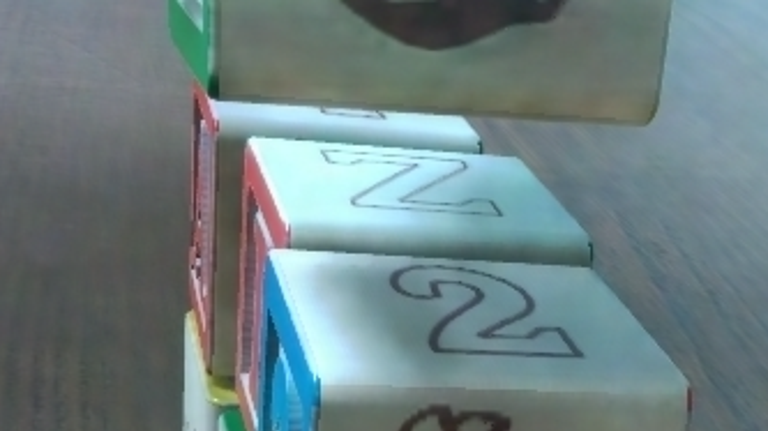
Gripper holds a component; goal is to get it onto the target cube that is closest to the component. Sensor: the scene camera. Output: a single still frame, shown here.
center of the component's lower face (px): (396, 84)
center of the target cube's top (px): (470, 310)
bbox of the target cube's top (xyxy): [263, 240, 700, 388]
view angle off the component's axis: 82 degrees
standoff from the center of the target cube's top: 17.1 mm
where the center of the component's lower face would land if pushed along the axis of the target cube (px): (376, 305)

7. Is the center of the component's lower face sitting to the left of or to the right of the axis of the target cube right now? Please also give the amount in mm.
7.6 mm left

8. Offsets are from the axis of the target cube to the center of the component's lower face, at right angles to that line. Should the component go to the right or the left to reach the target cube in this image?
The right

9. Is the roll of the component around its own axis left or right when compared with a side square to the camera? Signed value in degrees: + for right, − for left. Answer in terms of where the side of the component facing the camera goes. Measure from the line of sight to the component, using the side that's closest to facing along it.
13

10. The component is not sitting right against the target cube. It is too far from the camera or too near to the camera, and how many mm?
Too near to the camera, by 1.8 mm.

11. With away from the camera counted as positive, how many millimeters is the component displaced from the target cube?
-1.8 mm

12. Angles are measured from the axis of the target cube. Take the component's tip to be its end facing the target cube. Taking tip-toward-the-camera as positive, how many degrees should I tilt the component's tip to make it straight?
-4 degrees

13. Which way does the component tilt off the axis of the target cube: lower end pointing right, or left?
right

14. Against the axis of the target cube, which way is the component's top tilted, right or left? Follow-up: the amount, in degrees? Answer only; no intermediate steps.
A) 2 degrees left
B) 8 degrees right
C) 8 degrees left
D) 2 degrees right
A

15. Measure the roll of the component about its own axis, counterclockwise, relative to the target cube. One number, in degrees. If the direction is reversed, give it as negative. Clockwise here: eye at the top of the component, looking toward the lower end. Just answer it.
1
